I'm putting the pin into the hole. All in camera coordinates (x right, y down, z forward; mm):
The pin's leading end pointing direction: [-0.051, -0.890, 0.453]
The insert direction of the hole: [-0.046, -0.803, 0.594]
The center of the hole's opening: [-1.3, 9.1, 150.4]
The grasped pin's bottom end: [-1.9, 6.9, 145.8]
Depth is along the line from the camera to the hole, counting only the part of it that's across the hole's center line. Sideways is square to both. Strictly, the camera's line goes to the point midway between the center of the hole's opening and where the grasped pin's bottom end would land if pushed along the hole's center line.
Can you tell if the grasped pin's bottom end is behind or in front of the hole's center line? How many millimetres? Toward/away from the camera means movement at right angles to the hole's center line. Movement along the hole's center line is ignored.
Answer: in front, 5.0 mm
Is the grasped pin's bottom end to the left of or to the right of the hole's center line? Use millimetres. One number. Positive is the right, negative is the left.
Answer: -0.5
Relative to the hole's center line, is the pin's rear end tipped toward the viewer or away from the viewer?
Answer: away
